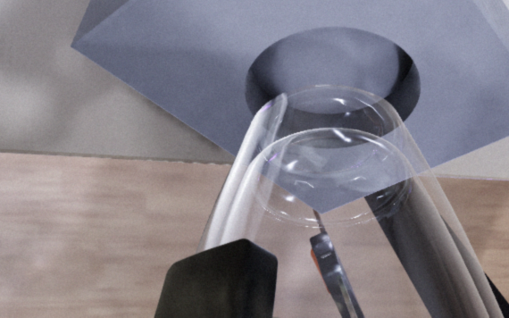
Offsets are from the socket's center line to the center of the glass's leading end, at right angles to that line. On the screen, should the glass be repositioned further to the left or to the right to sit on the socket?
It should be repositioned further to the right.

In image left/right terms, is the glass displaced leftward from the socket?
Yes

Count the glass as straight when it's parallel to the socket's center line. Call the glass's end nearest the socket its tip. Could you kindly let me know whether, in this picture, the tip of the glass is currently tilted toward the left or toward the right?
The tip is tilted toward the left.

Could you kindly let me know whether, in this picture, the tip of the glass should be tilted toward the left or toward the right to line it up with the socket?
The tip should be tilted toward the right.

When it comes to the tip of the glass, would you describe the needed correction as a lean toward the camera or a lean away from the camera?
Toward

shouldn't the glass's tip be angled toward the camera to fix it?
yes

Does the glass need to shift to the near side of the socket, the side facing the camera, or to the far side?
near

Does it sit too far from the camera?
Yes.

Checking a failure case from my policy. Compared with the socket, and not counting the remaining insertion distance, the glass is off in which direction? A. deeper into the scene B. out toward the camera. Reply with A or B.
A
